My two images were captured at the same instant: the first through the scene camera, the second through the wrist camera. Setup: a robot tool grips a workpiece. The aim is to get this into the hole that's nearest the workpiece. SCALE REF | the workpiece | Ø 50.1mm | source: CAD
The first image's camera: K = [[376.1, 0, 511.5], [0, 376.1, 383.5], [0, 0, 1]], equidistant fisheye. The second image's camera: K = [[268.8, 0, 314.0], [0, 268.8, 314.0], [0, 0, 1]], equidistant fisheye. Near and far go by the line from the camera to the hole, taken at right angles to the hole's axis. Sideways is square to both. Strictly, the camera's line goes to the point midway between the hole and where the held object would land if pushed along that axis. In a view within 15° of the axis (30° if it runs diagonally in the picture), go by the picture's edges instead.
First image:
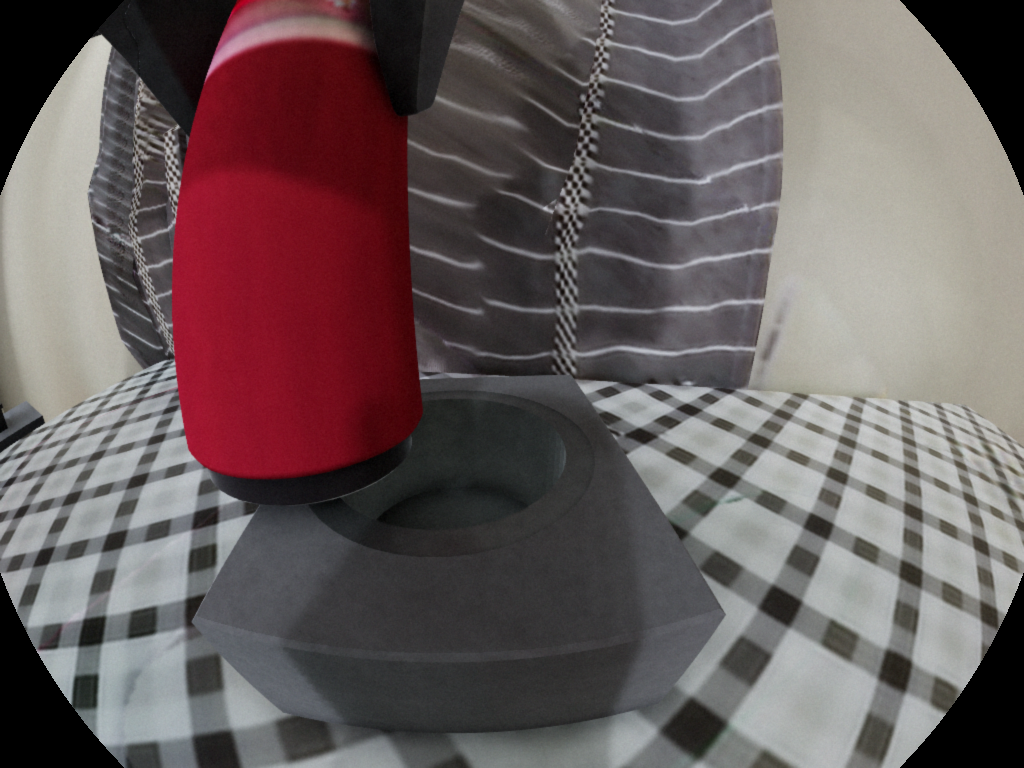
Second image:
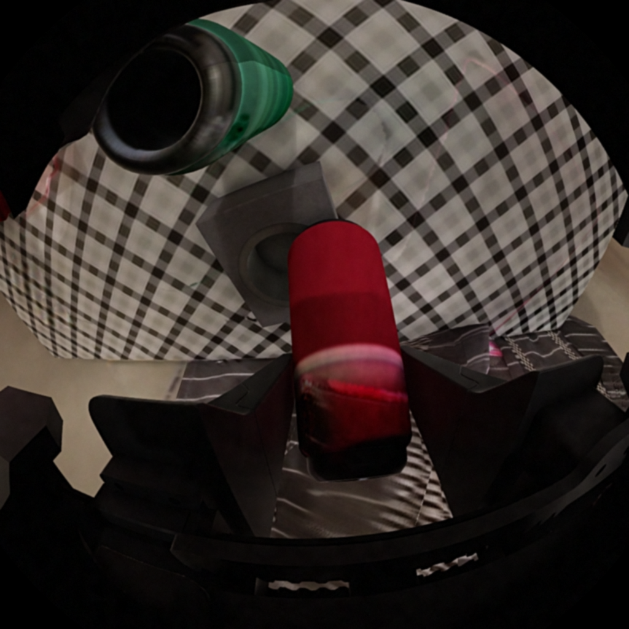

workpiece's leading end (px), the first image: [309, 451]
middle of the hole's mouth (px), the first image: [445, 447]
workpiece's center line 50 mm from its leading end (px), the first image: [292, 203]
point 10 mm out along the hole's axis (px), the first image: [442, 405]
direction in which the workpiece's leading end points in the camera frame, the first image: [-0.01, 0.97, 0.26]
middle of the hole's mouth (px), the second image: [289, 270]
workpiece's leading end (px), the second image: [332, 251]
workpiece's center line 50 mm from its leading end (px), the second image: [342, 324]
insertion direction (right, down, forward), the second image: [-0.02, -0.72, 0.70]
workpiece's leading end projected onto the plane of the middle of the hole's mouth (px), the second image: [332, 248]
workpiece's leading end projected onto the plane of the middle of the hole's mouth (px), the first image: [312, 464]

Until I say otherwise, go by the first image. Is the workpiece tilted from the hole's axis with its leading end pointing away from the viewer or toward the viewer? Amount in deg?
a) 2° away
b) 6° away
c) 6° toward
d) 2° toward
c

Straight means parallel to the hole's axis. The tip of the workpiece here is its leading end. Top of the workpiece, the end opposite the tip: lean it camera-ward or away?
Camera-ward

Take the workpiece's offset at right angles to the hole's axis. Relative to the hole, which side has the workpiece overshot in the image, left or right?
Left

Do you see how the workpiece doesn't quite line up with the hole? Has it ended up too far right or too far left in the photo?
It's ended up too far left.

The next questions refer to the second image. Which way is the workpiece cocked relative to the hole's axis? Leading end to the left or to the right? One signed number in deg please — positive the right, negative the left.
-1
